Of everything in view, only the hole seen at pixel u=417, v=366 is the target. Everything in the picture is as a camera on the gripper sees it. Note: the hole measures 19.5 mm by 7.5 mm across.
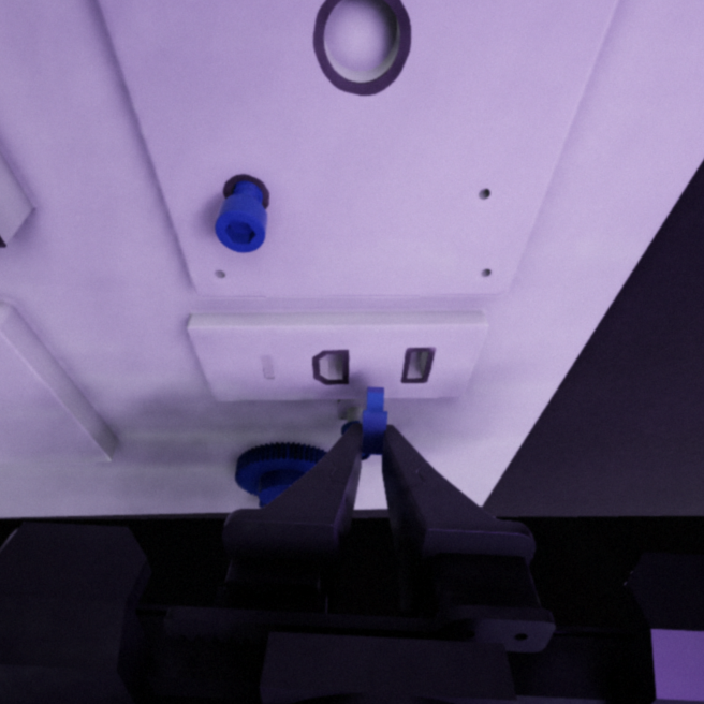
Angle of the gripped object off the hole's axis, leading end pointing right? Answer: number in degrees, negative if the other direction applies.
7.9

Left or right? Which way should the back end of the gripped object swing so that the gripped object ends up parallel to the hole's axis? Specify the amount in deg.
Right, 7.9°

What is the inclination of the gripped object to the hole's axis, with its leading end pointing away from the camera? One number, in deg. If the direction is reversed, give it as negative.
-25.0

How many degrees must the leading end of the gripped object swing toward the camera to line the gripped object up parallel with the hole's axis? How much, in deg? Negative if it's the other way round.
-25.0

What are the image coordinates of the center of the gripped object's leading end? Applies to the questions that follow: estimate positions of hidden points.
[373, 391]

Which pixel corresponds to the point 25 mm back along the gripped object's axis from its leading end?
[371, 451]

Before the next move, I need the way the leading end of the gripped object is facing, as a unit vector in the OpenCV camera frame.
[0.05, -0.97, 0.22]

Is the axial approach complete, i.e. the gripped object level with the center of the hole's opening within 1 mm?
No

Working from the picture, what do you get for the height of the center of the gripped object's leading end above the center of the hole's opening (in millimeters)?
11.1 mm

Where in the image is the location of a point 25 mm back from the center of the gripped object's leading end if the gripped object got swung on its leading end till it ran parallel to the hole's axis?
[377, 444]

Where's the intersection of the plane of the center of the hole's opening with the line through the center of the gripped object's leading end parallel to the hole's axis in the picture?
[372, 370]

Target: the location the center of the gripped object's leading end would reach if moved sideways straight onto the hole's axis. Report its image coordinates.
[420, 387]

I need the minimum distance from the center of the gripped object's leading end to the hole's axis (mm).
19.5 mm
